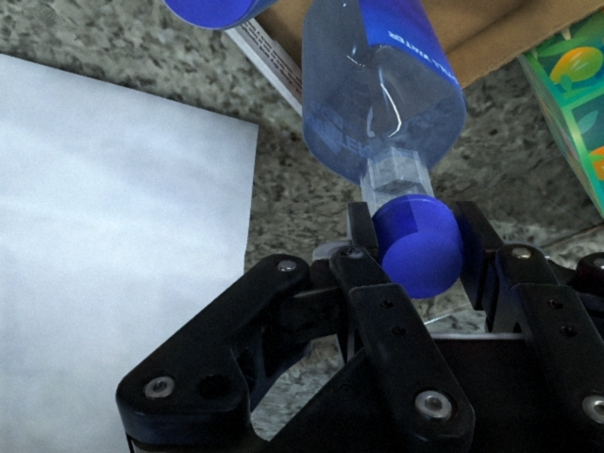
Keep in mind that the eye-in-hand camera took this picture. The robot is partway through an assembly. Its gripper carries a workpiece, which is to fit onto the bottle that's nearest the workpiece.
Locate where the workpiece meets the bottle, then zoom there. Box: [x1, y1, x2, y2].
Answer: [340, 160, 510, 330]
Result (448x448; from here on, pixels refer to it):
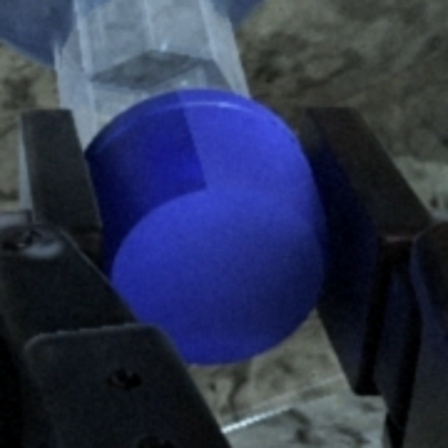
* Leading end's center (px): x=187, y=193
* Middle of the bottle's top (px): x=155, y=111
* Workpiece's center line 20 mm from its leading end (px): x=213, y=273
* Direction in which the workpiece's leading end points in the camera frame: [0.05, -0.47, 0.88]
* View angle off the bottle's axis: 44°
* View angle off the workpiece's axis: 30°
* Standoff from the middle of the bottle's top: 14 mm
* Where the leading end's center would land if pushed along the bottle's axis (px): x=172, y=121
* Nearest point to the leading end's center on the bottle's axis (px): x=168, y=183
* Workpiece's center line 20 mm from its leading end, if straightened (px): x=210, y=312
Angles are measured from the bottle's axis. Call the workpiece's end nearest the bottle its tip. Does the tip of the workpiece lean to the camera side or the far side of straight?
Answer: It leans to the far side, by 18°.
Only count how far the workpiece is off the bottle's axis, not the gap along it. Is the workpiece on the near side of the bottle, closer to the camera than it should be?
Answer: No
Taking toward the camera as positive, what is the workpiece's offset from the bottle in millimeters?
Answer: -3 mm
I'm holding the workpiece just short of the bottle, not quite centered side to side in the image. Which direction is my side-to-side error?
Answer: Rightward.
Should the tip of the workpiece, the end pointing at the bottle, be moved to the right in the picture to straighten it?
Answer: Yes
